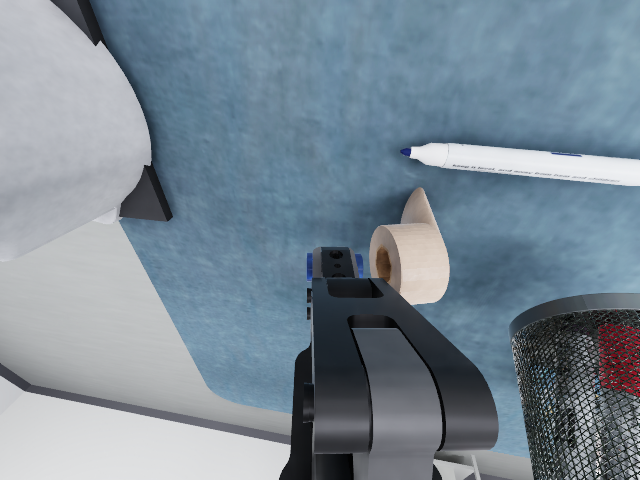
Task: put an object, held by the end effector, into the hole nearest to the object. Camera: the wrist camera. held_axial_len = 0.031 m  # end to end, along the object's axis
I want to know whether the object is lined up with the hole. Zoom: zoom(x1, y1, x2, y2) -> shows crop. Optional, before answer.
zoom(280, 200, 430, 350)
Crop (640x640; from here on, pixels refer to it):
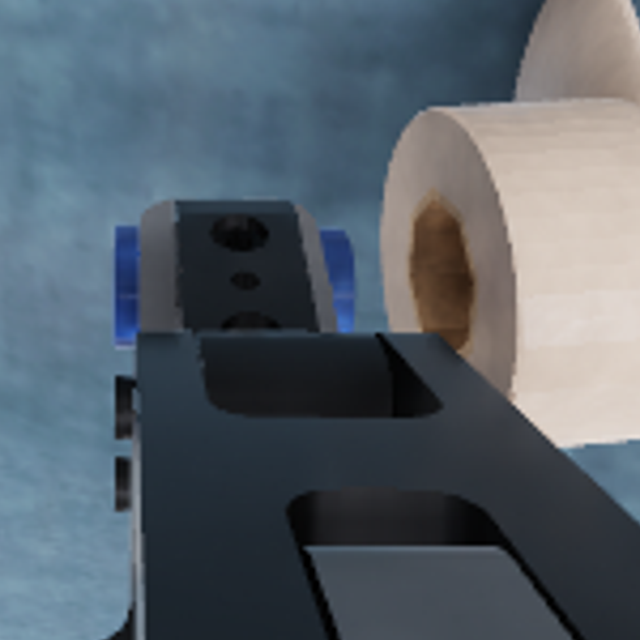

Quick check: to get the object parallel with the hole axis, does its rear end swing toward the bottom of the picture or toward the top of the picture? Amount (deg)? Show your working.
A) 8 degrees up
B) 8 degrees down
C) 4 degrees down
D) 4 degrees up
Leading end at (344, 285)
30 mm back along its center line: (122, 286)
If it were straight, that would be at (124, 302)
The difference has a component of 16.7 px toward the top of the picture
At about 7.59 px/mm, that's 16.7 / 7.59 = 2.2 mm
Its rear end leans asin(2.2 / 30) = 4° that way, so its leading end points toward the bottom of the picture
=> C

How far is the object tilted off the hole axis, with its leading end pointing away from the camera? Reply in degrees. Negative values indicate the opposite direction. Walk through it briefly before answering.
If it were straight, the object would be seen about 73° from end-on
It's seen about 78° from end-on
Its rear end leans 78 - 73 = 5° further from the camera, so its leading end points nearer to the camera
=> -5

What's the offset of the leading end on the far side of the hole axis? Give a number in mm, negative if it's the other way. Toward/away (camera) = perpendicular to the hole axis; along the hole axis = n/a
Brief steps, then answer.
Leading end at (344, 285), hole at (439, 279)
Gap along the axis ≈ 12.0 mm
Pushed straight in, it lands at (428, 279)
Its miss has a component of 10.7 px further from the camera
Scale that way ≈ 2.81 px/mm
Offset = 10.7 / 2.81 = 3.8 mm
=> 3.8

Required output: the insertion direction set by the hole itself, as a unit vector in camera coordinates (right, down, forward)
[0.99, -0.06, 0.15]

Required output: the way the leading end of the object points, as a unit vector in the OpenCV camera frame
[1.00, 0.00, 0.05]

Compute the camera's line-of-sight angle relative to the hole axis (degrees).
68 degrees

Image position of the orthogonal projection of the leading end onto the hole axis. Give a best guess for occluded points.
(352, 285)
